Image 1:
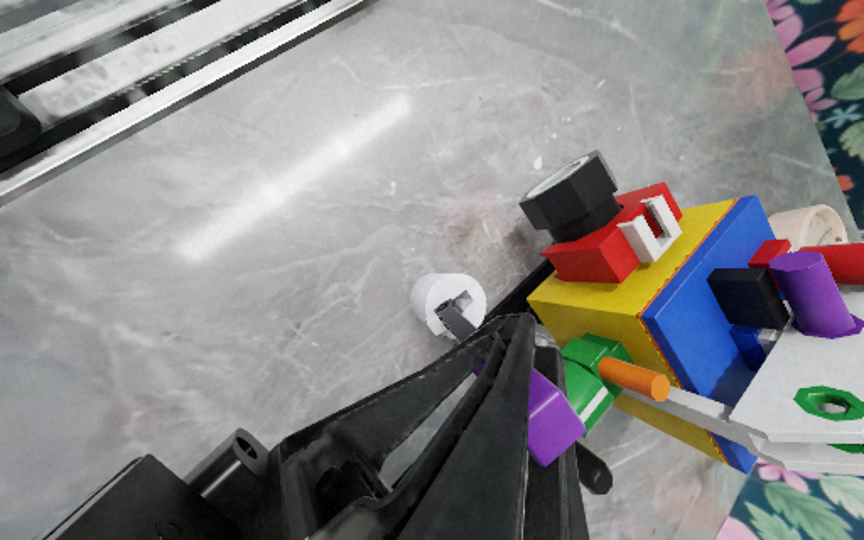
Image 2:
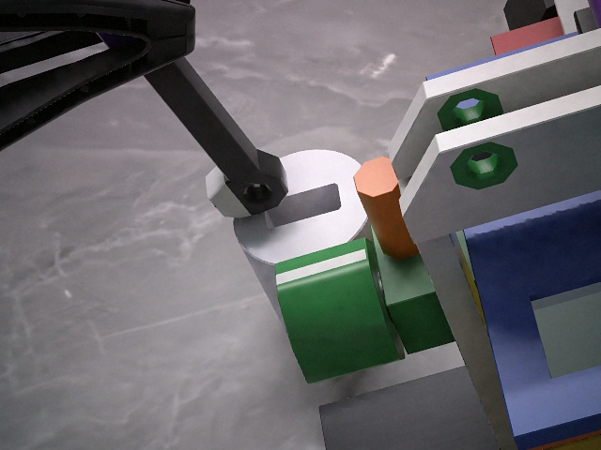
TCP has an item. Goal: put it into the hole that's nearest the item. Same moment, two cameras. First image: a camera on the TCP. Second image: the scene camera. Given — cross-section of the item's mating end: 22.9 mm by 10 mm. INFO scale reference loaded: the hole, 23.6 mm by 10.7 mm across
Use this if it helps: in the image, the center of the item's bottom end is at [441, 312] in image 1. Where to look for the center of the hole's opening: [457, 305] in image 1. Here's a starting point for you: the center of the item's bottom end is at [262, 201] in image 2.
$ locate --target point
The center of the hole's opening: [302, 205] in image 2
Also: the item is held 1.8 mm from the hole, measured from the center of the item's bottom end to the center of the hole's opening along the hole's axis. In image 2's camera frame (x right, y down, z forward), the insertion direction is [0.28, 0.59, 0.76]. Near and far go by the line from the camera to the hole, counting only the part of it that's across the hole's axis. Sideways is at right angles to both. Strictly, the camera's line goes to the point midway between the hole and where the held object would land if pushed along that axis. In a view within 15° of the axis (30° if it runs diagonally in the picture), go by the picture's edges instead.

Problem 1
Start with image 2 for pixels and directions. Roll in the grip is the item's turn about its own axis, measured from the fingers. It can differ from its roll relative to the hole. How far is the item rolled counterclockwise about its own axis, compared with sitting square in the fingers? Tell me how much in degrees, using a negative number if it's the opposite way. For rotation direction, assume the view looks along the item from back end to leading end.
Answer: -1.4

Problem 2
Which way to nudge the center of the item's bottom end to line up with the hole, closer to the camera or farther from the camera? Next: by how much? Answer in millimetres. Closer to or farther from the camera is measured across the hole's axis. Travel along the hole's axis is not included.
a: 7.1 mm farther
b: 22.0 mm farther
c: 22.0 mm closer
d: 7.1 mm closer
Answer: d

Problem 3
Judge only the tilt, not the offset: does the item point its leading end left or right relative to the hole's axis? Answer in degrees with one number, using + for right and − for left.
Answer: 8.8

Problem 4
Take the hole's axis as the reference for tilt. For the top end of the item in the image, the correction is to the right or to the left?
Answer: right

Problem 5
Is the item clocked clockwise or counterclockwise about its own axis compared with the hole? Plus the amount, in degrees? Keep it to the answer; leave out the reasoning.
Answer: counterclockwise, 0.1 degrees

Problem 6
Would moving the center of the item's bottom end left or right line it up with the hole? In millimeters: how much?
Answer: right, 10.1 mm
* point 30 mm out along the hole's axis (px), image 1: [478, 312]
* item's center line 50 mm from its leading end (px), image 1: [463, 338]
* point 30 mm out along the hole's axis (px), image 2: [272, 143]
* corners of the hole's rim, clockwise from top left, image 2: [263, 202], [337, 182], [341, 208], [266, 229]
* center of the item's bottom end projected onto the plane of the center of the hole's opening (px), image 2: [264, 204]
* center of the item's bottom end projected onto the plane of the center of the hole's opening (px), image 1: [440, 311]
